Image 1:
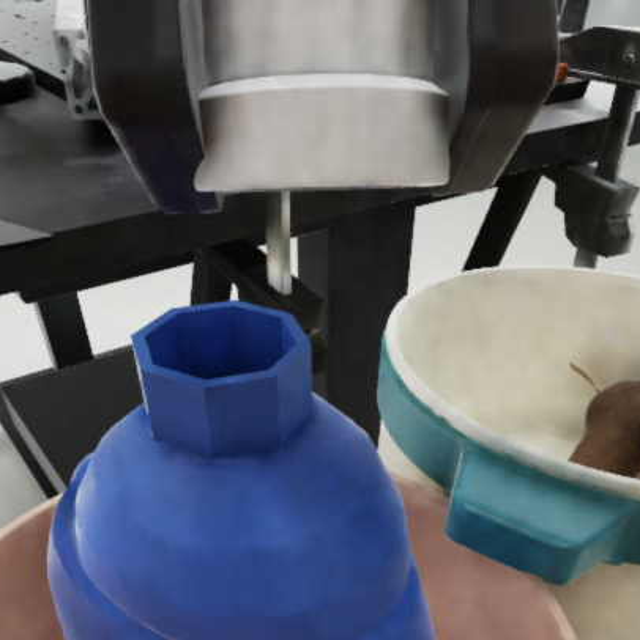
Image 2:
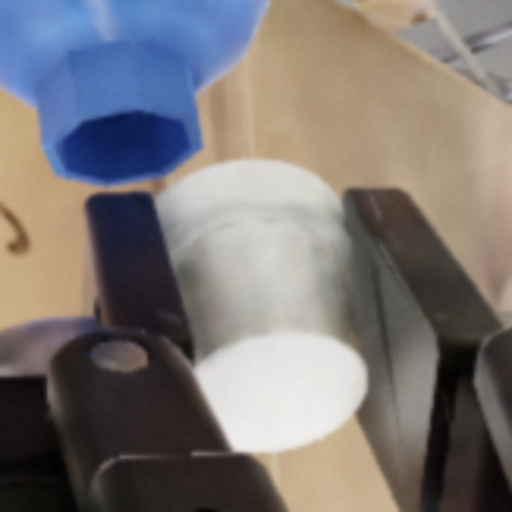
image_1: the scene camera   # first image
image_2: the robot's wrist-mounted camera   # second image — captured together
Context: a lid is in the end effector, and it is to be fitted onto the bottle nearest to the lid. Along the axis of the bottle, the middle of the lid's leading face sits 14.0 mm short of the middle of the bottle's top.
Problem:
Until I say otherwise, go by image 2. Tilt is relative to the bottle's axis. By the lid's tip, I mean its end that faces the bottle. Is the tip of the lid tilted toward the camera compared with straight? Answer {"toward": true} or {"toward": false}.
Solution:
{"toward": false}
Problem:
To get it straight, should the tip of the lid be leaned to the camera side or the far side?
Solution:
Lean it 18° to the camera side.
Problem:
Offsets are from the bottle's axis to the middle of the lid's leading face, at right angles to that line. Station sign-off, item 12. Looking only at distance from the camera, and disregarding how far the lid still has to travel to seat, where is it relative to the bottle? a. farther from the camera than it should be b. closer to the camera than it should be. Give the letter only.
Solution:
b
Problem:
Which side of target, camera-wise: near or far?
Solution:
Near.
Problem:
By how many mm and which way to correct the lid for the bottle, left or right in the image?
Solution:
11.3 mm left
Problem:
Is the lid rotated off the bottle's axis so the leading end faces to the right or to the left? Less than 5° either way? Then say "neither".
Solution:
neither
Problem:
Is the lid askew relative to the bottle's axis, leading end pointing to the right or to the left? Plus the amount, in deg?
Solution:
left, 2°
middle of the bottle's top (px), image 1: [221, 338]
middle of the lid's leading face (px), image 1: [321, 188]
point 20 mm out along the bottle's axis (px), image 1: [197, 124]
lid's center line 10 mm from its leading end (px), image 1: [318, 62]
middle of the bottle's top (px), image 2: [123, 147]
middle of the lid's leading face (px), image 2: [235, 236]
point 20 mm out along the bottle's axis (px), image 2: [142, 300]
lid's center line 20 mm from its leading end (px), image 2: [267, 374]
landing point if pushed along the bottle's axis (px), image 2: [218, 130]
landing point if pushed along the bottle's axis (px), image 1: [321, 325]
